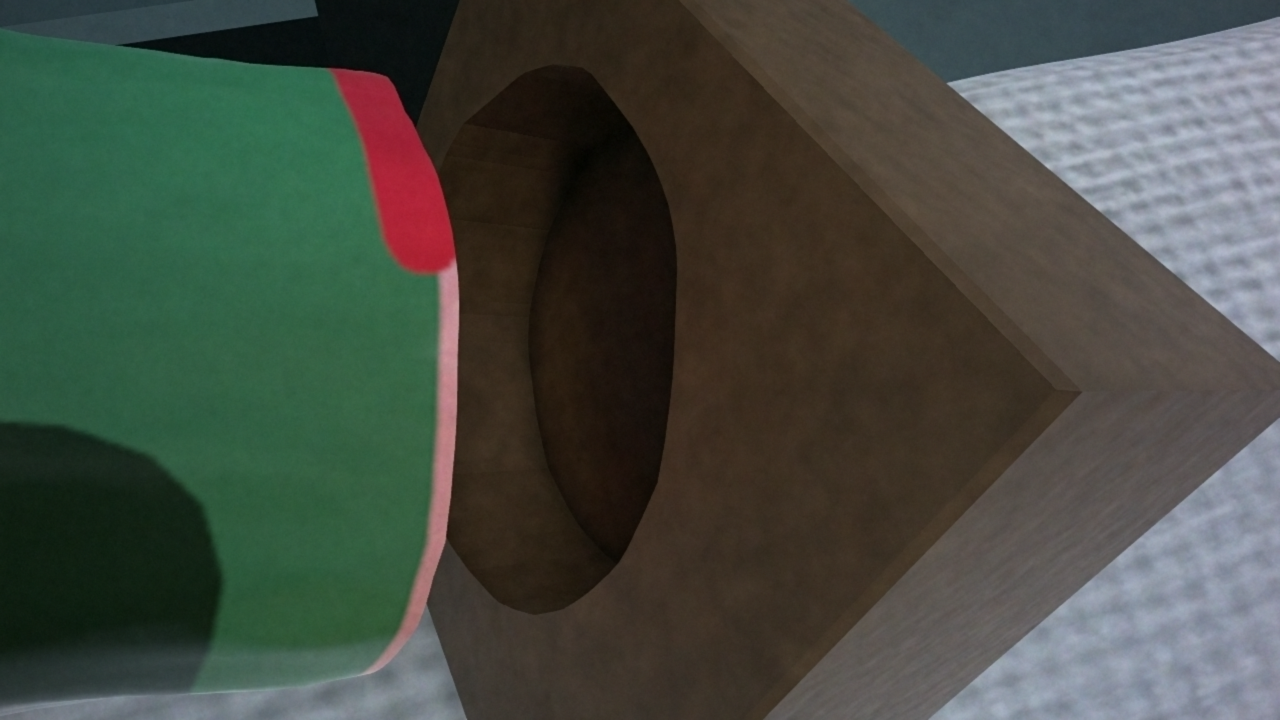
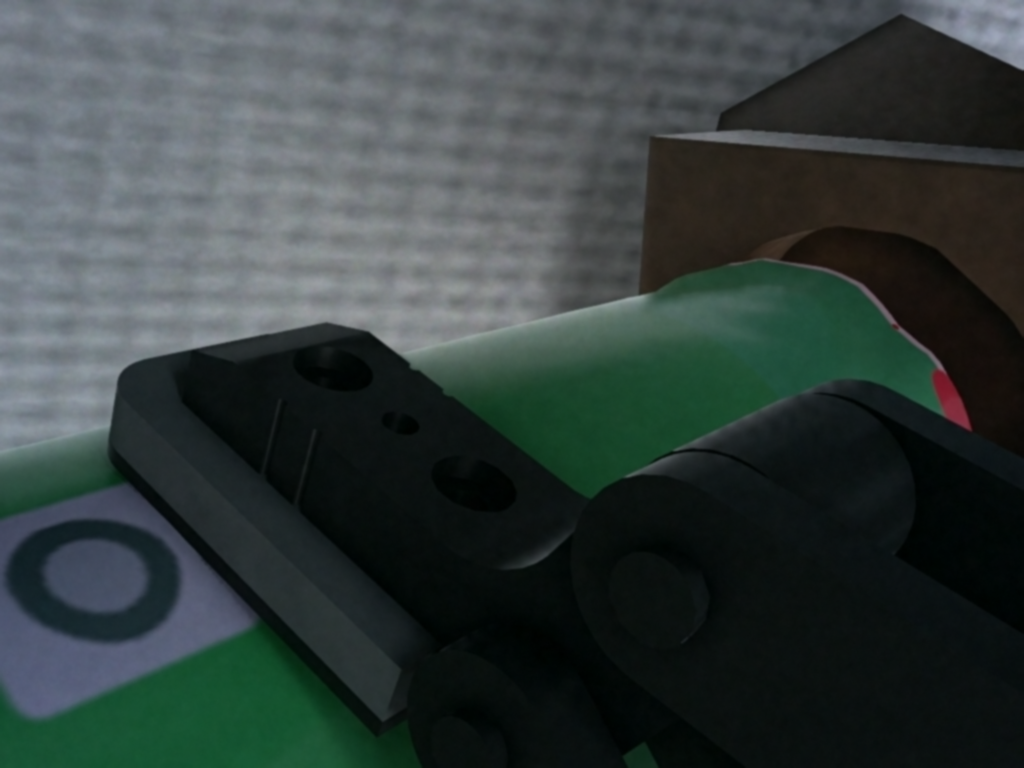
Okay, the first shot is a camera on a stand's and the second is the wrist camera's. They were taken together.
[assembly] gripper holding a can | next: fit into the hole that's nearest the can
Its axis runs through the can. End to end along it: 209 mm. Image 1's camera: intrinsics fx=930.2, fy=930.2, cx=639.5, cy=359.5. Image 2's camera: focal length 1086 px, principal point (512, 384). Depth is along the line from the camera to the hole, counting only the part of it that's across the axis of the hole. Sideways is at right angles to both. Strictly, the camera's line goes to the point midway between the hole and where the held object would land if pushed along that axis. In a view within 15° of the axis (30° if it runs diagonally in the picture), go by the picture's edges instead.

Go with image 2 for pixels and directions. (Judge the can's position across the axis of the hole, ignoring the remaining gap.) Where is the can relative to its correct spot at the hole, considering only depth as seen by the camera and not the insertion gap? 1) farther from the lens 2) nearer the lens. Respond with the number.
1
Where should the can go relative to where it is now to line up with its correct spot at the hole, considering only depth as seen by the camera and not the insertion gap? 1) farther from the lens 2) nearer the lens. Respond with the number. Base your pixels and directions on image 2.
2
